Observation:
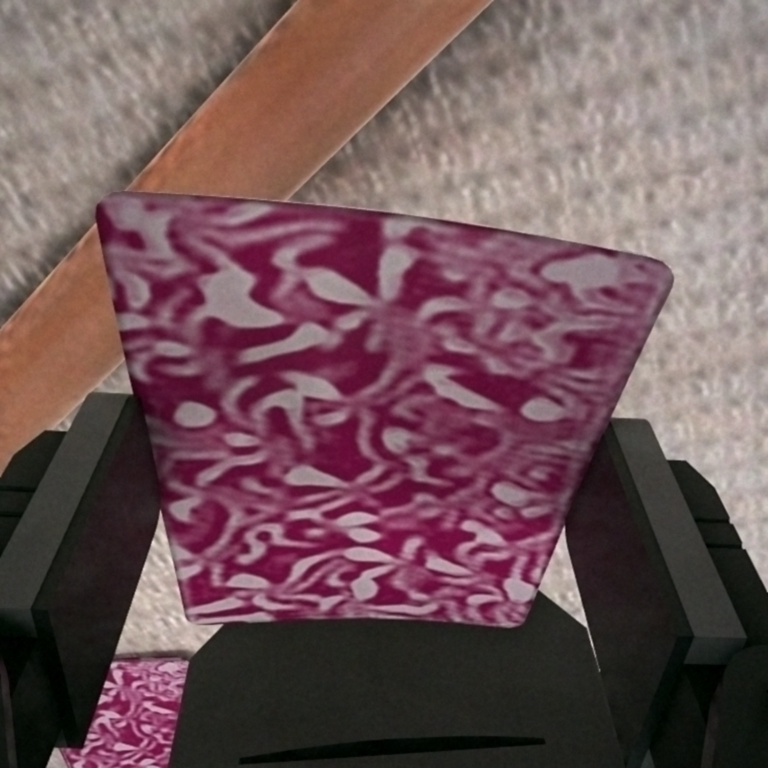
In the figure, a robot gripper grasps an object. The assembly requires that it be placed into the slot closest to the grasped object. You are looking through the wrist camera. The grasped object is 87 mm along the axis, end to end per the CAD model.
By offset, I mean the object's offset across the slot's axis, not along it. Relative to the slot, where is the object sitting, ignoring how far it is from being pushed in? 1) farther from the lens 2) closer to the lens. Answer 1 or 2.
1

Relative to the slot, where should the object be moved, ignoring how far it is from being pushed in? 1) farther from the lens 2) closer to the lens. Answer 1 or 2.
2

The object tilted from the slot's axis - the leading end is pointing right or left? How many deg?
left, 5°

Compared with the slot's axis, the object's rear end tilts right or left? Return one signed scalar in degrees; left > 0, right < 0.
-5

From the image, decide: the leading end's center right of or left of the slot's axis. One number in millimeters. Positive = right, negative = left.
-2.8

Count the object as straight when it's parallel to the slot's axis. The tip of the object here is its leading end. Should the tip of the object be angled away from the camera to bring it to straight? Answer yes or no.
no

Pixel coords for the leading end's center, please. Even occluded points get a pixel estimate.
[358, 623]

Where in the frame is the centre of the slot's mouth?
[391, 746]

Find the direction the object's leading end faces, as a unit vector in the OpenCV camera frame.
[-0.05, 0.68, 0.73]

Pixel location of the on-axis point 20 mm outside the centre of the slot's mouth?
[382, 679]

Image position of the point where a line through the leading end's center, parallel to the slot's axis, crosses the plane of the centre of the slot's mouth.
[374, 732]
